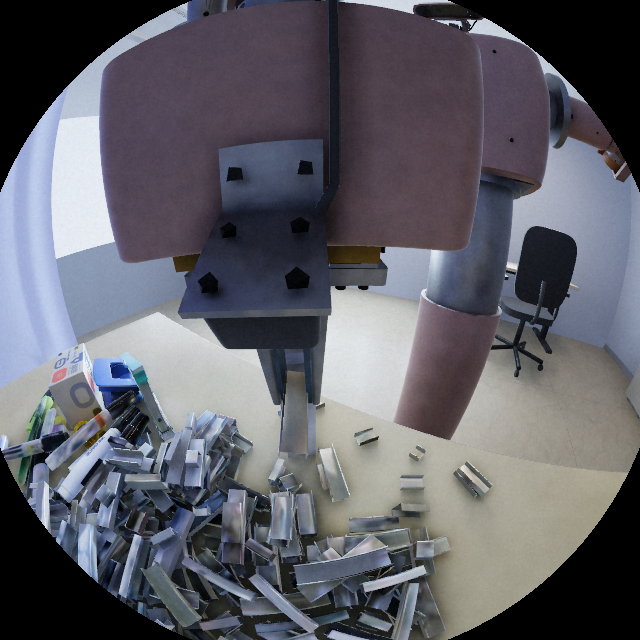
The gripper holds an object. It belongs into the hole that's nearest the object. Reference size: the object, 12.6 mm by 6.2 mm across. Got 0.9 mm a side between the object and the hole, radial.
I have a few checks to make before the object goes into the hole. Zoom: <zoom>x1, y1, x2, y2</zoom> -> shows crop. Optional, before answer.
<zoom>240, 320, 370, 450</zoom>
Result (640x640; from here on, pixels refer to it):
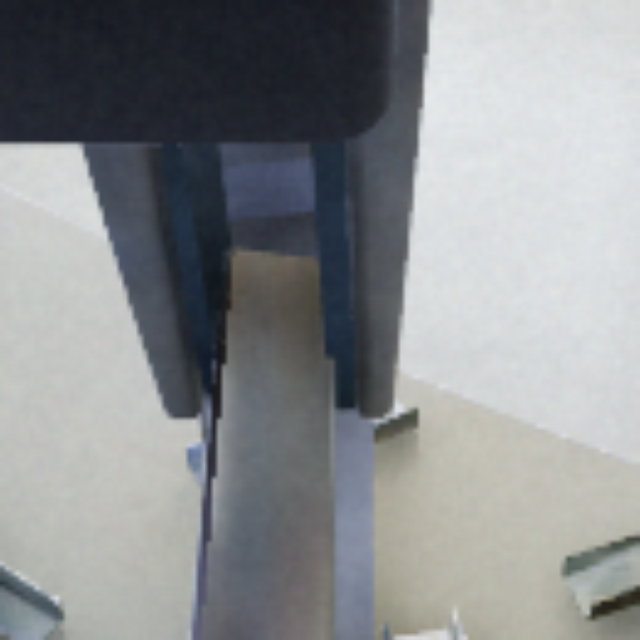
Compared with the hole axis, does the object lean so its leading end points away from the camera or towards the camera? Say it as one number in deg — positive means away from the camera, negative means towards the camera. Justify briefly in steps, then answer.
Leading end at [278, 272]
30 mm back along its center line: [267, 494]
If it were straight, that would be at [321, 457]
The difference has a component of 31.3 px away from the camera
At about 7.02 px/mm, that's 31.3 / 7.02 = 4.5 mm
Its back end leans asin(4.5 / 30) = 9° that way, so its leading end points towards the camera
Answer: -9
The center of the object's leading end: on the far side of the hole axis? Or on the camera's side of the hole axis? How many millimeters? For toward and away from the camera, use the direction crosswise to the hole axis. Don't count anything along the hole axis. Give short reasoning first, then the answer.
Leading end at [278, 272], hole at [281, 188]
Gap along the axis ≈ 16.5 mm
Pushed straight in, it lands at [261, 195]
Its miss has a component of 2.9 px away from the camera
Scale that way ≈ 6.62 px/mm
Offset = 2.9 / 6.62 = 0.4 mm
Answer: 0.4 mm to the far side
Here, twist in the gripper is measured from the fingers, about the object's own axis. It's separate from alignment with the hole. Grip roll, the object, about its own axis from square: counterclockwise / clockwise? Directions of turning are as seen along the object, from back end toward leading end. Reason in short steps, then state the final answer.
Across its leading end, its midline runs from [223, 265] to [333, 279]
Square in the fingers, that would run from [223, 273] to [333, 271]
So it's rolled about 12° clockwise
Answer: Clockwise
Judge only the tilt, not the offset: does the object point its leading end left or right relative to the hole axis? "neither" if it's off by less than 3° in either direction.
Right
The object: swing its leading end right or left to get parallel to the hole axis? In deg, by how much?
12° left
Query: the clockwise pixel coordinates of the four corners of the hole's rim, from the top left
[222, 166], [337, 155], [338, 208], [226, 220]
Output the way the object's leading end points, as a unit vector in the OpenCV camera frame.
[-0.03, -0.55, 0.83]
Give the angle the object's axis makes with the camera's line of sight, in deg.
47
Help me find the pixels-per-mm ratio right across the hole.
7.9
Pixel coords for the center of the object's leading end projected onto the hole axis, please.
[300, 264]
